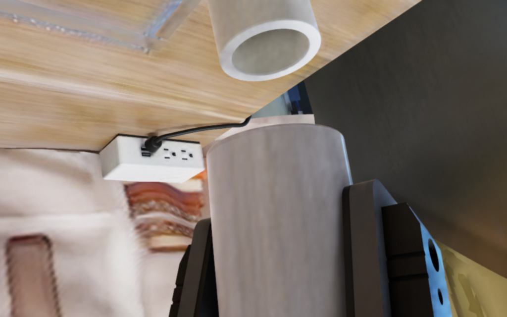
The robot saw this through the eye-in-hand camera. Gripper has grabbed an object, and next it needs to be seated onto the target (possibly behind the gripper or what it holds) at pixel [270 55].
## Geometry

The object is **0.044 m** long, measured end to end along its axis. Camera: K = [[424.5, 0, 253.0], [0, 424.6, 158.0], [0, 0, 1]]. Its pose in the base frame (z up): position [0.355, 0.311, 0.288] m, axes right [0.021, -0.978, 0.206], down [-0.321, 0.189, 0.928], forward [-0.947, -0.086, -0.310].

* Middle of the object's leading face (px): x=274, y=149
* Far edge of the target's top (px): x=275, y=79
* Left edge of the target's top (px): x=220, y=68
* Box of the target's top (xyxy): [220, 21, 321, 81]
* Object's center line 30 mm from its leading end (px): x=291, y=274
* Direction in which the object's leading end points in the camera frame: [-0.11, -0.95, 0.30]
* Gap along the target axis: 24.7 mm
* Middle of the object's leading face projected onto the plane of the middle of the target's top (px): x=254, y=63
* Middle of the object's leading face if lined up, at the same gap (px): x=293, y=142

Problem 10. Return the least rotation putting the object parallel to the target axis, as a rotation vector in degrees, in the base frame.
[6, 1, 0]

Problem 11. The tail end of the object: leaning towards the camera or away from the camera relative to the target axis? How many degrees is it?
0°

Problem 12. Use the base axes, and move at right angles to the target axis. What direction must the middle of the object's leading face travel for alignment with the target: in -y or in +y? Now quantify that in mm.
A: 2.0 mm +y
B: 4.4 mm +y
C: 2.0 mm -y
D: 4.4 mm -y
D

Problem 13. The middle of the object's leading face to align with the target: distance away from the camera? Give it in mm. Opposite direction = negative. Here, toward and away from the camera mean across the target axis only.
-1.9

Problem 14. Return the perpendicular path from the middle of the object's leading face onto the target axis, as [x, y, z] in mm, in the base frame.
[2.7, -4.4, 0.0]

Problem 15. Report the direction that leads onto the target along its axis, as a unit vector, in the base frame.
[0.00, 0.00, -1.00]
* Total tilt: 6°
